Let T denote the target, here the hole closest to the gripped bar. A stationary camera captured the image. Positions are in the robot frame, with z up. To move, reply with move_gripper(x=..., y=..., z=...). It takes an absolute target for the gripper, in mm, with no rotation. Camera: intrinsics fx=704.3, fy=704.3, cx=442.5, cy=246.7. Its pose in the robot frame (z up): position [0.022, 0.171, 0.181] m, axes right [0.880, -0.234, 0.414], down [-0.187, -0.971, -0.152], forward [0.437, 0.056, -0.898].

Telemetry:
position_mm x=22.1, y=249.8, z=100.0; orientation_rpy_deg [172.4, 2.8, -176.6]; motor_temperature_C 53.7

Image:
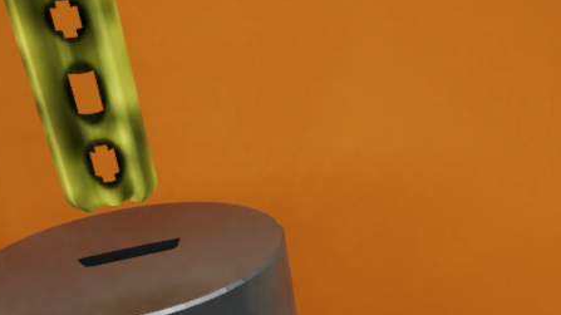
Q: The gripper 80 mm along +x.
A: move_gripper(x=102.1, y=249.8, z=100.0)
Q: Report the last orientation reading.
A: [172.4, 2.8, -176.6]
